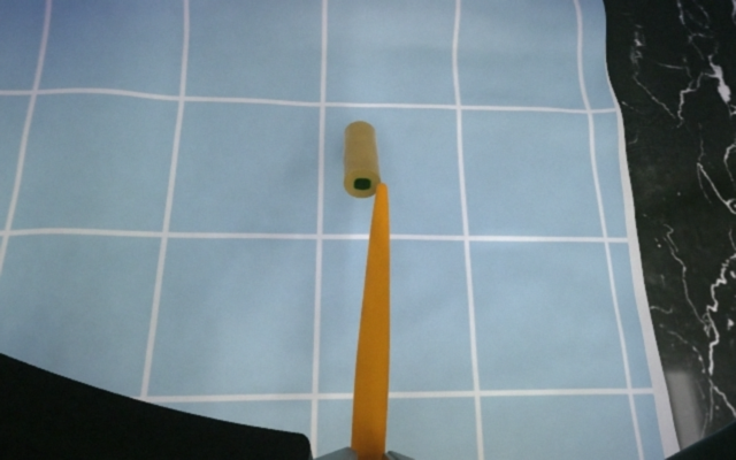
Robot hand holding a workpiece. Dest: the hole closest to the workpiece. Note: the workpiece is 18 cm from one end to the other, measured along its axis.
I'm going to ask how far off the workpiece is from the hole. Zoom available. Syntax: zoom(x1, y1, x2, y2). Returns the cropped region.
zoom(330, 150, 450, 270)
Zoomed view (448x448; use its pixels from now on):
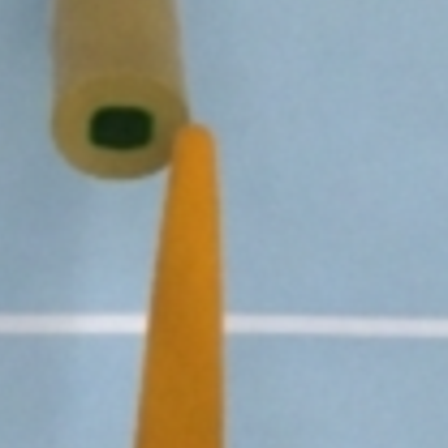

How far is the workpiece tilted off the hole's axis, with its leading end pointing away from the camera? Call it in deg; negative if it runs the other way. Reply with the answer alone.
-3

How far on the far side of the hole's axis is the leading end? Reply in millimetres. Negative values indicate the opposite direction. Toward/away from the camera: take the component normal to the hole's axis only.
-4.6

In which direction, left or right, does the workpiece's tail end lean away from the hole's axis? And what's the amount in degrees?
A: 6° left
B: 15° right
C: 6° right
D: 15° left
A

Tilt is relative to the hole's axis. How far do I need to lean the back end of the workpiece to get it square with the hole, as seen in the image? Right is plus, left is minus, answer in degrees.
6°

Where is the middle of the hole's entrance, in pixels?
(121, 129)

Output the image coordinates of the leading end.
(195, 129)

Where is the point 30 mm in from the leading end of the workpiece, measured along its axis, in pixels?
(183, 342)

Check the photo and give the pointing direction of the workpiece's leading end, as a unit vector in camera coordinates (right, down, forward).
[0.06, -0.76, 0.65]

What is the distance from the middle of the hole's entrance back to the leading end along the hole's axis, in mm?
6.6 mm

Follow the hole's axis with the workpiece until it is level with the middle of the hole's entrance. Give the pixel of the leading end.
(191, 91)

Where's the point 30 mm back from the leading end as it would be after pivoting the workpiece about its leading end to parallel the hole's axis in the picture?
(217, 330)
